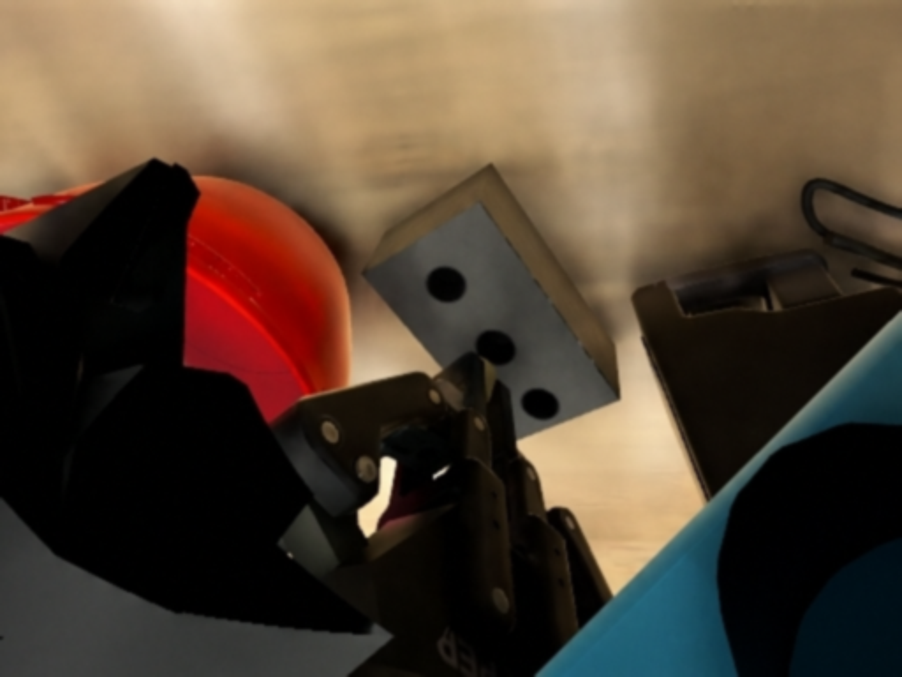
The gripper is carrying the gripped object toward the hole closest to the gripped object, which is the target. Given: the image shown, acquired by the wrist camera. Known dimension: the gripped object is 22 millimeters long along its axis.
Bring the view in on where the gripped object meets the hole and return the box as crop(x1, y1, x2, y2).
crop(410, 260, 590, 440)
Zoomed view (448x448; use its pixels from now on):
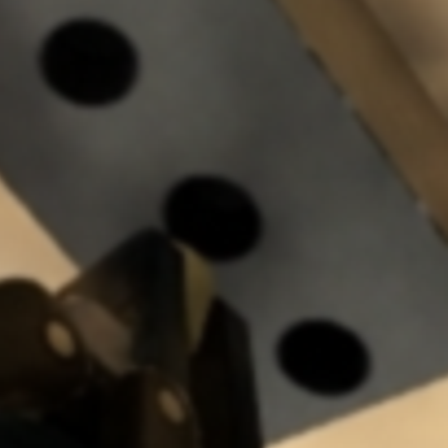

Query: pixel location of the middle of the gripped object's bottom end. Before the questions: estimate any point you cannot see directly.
[172, 269]

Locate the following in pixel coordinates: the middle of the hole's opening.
[212, 219]

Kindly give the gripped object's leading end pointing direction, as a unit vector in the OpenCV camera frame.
[0.27, -0.65, 0.71]

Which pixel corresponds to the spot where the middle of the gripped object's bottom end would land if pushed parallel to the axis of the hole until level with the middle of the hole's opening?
[177, 244]

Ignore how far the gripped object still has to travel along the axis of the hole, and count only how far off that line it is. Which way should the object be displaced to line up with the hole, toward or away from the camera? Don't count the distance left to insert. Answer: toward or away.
toward
